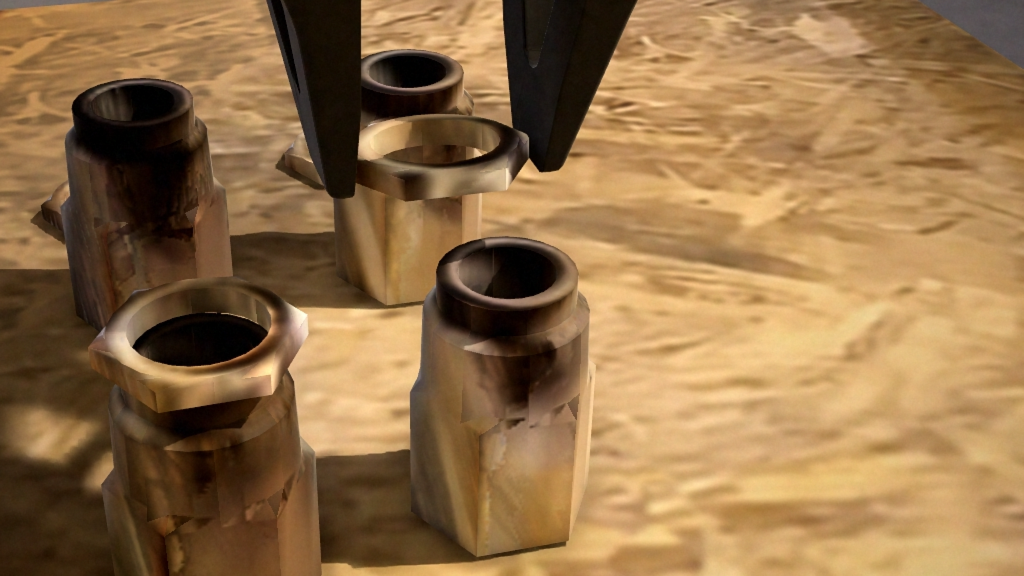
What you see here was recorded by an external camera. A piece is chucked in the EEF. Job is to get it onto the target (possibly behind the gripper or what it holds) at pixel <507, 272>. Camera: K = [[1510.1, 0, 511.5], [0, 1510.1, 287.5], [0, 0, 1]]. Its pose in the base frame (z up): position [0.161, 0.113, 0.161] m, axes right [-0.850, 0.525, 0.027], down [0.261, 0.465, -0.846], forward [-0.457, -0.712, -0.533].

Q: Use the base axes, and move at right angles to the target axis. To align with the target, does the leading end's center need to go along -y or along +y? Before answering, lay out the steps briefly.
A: Move right ≈ 10.8 mm, along [-0.86, 0.51, 0.00]
Move farther from the camera ≈ -8.9 mm, along [-0.51, -0.86, 0.00]
y: 10.8 × 0.51 + -8.9 × -0.86 = 13.2 mm
Final answer: +y
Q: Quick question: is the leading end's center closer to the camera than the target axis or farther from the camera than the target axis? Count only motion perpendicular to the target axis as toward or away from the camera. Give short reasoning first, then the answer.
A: Leading end at x=436, y=166, target at x=507, y=272
Gap along the axis ≈ 12.9 mm
Pushed straight on, it lands at x=436, y=240
Its miss has a component of 30.4 px farther from the camera
Scale that way ≈ 3.42 px/mm
Offset = 30.4 / 3.42 = 8.9 mm
Final answer: Farther
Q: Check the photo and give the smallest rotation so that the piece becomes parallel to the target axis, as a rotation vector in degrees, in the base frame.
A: [-7, 2, 0]
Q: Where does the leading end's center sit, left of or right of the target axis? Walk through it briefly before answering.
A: Leading end at x=436, y=166, target at x=507, y=272
Gap along the axis ≈ 12.9 mm
Pushed straight on, it lands at x=436, y=240
Its miss has a component of 71.8 px left
Scale that way ≈ 6.64 px/mm
Offset = 71.8 / 6.64 = 10.8 mm
Final answer: Left
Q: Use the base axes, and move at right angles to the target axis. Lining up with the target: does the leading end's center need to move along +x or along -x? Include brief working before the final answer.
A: Move right ≈ 10.8 mm, along [-0.86, 0.51, 0.00]
Move farther from the camera ≈ -8.9 mm, along [-0.51, -0.86, 0.00]
x: 10.8 × -0.86 + -8.9 × -0.51 = -4.7 mm
Final answer: -x
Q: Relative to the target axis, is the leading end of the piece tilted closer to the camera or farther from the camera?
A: Closer
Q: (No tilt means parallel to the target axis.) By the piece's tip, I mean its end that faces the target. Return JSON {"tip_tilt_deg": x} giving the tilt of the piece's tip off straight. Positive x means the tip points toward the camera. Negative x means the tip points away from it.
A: {"tip_tilt_deg": 7}
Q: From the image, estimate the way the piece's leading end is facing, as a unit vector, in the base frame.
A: [0.03, 0.13, -0.99]
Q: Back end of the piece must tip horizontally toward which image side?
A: Right
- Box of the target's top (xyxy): [435, 236, 578, 311]
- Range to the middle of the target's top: 22.4 cm
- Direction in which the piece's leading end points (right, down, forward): [0.01, 0.91, 0.42]
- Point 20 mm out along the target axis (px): x=511, y=151
